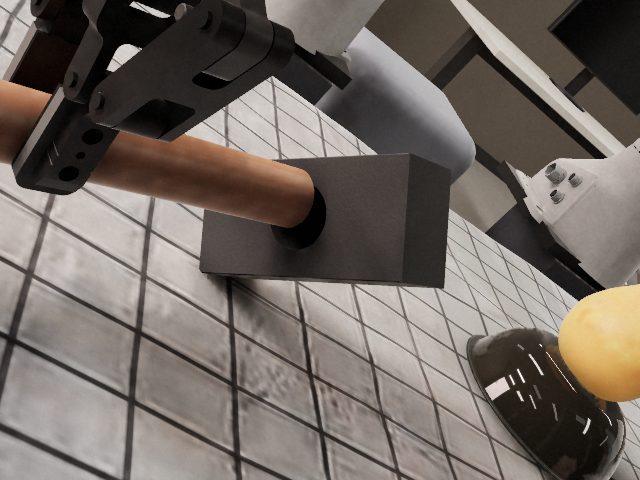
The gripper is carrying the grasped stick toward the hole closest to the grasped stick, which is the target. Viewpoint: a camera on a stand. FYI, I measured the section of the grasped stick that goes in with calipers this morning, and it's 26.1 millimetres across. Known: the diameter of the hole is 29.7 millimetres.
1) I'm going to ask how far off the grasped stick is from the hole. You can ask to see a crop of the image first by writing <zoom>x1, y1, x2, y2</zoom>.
<zoom>160, 70, 390, 300</zoom>
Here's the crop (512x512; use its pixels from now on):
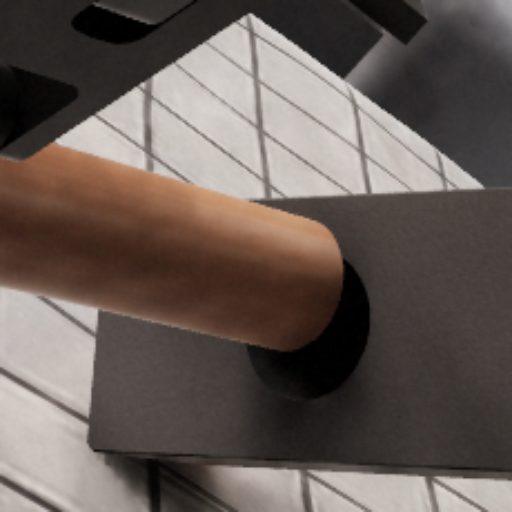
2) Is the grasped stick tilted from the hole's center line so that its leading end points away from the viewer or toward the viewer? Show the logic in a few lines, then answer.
If it were straight, the grasped stick would be seen about 36° from end-on
It's seen about 47° from end-on
Its rear end leans 47 - 36 = 11° away from the viewer, so its leading end points toward the viewer
Final answer: toward
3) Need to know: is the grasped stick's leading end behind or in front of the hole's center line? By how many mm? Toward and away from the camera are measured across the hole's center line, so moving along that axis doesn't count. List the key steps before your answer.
Leading end at (297, 285), hole at (306, 324)
Gap along the axis ≈ 3.0 mm
Pushed straight in, it lands at (306, 288)
Its miss has a component of 8.3 px away from the viewer
Scale that way ≈ 4.15 px/mm
Offset = 8.3 / 4.15 = 2.0 mm
Final answer: behind, 2.0 mm
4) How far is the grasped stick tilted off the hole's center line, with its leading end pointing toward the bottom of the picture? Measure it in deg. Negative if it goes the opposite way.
1
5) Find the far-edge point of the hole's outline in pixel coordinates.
(247, 309)
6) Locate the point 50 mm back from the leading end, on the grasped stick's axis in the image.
(94, 231)
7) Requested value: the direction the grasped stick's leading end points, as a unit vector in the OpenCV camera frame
[0.69, 0.16, 0.71]
